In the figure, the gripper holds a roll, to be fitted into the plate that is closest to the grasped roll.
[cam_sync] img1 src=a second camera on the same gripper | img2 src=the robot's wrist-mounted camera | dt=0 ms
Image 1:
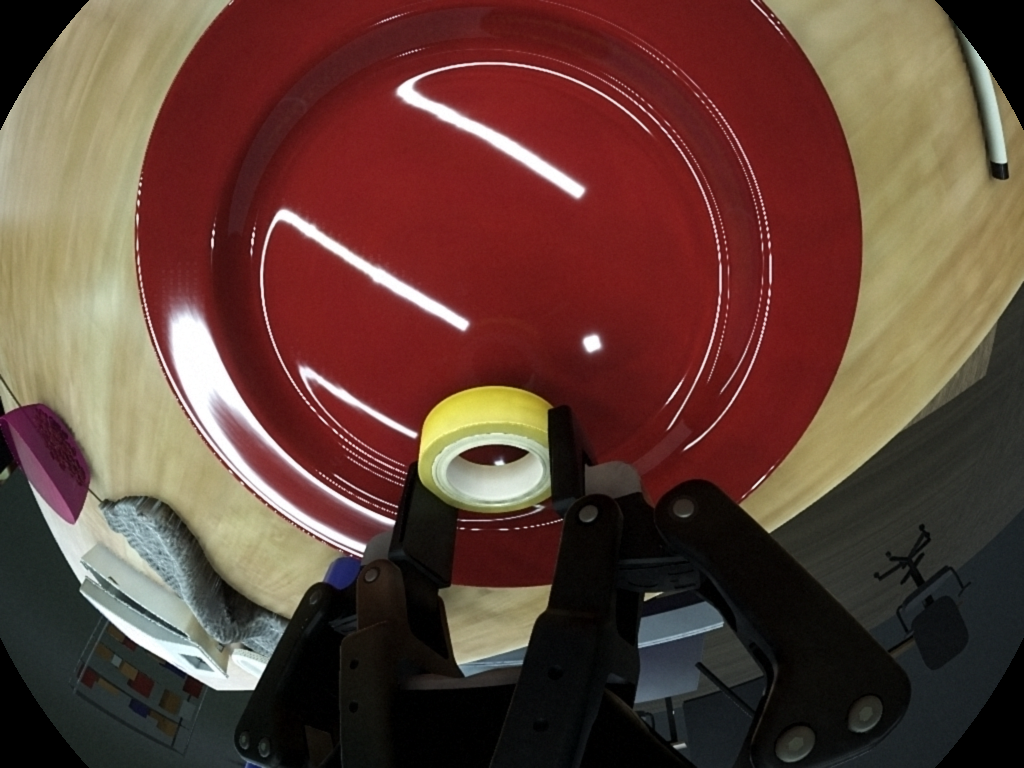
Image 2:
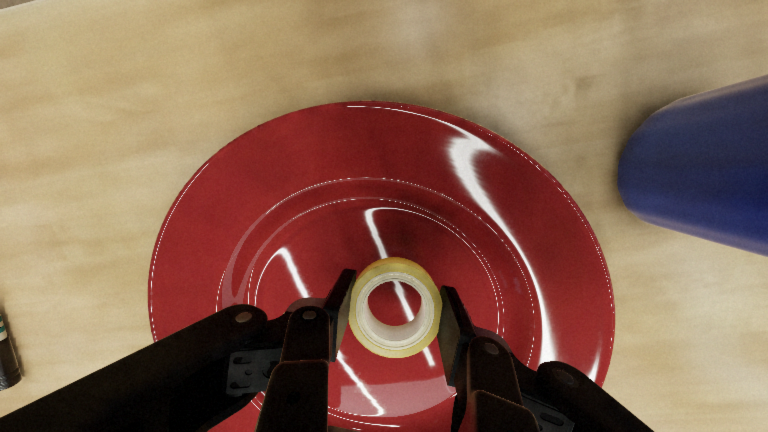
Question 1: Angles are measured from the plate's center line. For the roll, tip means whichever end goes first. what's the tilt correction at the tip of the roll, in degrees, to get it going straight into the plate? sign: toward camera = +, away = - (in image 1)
-9°
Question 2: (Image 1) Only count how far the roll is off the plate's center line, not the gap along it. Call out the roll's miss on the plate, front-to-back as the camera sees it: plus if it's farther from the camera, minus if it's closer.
+32.8 mm
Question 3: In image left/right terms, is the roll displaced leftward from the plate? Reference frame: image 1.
No
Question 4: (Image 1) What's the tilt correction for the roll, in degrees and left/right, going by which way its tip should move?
7° right
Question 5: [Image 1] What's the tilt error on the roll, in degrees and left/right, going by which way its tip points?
7° left
